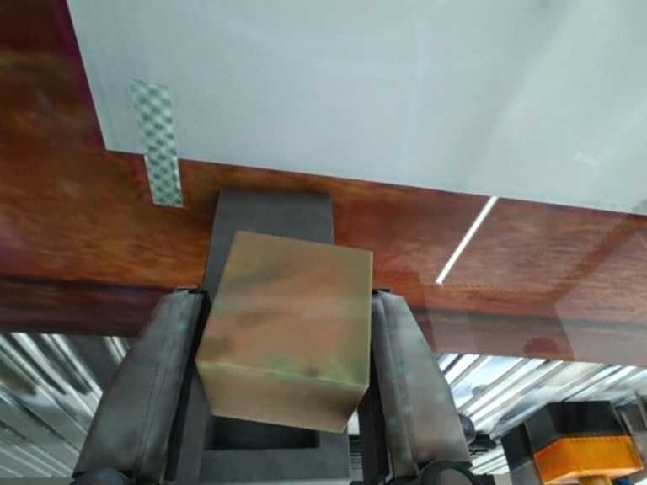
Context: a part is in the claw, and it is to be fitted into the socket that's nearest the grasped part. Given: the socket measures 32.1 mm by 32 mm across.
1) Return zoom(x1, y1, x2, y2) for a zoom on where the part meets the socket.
zoom(170, 235, 420, 485)
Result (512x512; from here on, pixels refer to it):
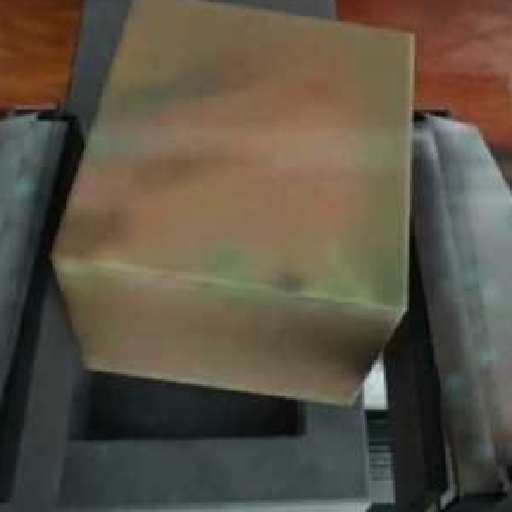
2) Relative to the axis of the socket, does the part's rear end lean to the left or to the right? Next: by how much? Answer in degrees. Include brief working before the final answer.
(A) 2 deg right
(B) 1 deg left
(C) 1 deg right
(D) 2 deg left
Leading end at (239, 259)
20 mm back along its center line: (249, 180)
If it were straight, that would be at (244, 179)
The difference has a component of 5.3 px to the right
At about 9.79 px/mm, that's 5.3 / 9.79 = 0.5 mm
Its rear end leans asin(0.5 / 20) = 1° that way, so its leading end points to the left
Final answer: C
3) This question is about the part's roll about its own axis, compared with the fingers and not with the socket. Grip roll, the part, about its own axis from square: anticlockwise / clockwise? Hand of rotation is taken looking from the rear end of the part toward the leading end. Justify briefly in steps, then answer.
Across its leading end, its midline runs from (117, 241) to (360, 277)
Square in the fingers, that would run from (114, 257) to (360, 261)
So it's rolled about 8° clockwise
Final answer: clockwise
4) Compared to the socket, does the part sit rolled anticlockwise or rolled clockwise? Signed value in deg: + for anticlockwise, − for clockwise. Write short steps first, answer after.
Across its leading end, its midline runs from (117, 241) to (360, 277)
Matched to the socket, that would run from (114, 258) to (360, 260)
So it's rolled about 8° clockwise
Final answer: -8
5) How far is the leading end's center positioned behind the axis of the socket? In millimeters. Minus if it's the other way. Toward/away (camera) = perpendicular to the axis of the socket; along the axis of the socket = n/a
-2.6
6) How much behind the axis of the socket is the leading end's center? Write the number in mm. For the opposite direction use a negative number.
-2.6
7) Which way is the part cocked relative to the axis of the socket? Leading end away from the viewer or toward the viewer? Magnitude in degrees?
away, 1 deg
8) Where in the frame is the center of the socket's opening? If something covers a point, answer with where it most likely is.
(194, 319)
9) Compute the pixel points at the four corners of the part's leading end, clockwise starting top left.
(146, 136), (367, 169), (352, 407), (83, 369)
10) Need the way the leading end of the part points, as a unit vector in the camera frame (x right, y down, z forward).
[-0.12, 0.63, 0.77]
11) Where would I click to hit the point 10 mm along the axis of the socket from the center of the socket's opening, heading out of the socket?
(193, 293)
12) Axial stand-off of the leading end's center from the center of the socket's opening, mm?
27.0 mm
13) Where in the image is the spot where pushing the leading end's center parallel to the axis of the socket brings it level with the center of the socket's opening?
(235, 335)
